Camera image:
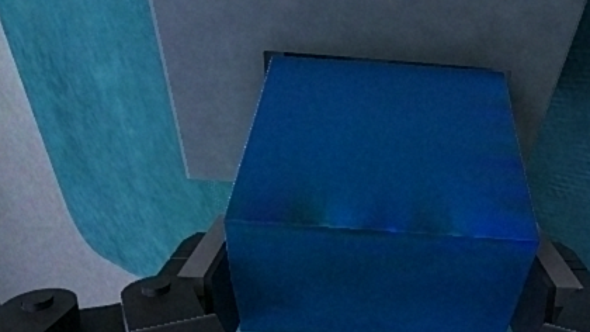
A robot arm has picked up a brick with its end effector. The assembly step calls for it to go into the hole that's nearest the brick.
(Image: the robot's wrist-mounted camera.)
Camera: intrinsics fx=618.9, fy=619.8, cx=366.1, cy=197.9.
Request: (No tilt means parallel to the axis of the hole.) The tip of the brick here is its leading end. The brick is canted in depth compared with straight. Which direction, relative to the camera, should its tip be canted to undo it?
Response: Toward the camera

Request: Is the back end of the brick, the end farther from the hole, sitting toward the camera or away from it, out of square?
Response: Toward the camera

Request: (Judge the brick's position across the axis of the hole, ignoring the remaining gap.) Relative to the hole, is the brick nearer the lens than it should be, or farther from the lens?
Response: Nearer

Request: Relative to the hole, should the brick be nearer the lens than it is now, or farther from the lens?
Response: Farther

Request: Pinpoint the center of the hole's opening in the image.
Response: (382, 120)

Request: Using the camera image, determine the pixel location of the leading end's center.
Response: (383, 119)

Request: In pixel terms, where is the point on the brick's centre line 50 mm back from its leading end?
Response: (380, 248)

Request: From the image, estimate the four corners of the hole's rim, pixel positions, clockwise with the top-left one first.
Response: (263, 50), (513, 69), (481, 178), (270, 163)

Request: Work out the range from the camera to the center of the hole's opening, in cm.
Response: 18.6 cm

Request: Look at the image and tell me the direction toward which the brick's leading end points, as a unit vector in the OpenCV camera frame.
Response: [0.03, -0.69, 0.72]

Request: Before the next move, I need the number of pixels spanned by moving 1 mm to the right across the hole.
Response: 3.4

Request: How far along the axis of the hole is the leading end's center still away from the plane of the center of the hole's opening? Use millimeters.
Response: 2.8 mm

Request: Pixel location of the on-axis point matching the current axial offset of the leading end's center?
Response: (382, 126)

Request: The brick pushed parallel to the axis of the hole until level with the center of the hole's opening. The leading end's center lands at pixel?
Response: (383, 113)

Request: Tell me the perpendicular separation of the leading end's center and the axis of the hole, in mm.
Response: 2.6 mm

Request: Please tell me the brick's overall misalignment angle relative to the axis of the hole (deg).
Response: 4°
